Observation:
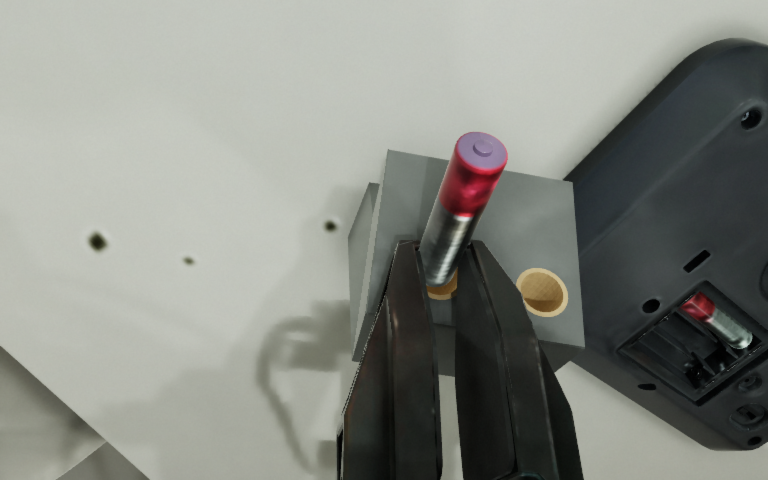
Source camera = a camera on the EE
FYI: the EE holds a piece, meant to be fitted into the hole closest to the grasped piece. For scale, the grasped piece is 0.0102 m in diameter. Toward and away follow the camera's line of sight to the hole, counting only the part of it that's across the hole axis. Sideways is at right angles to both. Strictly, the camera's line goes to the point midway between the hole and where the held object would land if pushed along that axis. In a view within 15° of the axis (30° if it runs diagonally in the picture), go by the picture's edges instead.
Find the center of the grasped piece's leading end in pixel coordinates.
(432, 270)

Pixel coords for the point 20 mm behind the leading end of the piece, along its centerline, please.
(452, 223)

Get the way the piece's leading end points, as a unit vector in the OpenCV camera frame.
[-0.15, 0.57, 0.81]

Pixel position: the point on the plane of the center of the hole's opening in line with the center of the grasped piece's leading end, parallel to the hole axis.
(429, 277)

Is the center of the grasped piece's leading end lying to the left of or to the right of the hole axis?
Left

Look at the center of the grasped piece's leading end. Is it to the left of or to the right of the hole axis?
Left

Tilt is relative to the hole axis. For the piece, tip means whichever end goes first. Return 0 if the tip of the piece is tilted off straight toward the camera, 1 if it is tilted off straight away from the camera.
0

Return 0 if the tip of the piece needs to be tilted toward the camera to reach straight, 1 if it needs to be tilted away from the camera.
1

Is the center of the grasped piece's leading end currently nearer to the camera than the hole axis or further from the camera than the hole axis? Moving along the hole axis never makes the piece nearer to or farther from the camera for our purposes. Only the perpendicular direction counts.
Nearer

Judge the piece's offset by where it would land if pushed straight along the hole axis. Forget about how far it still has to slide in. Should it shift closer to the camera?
No
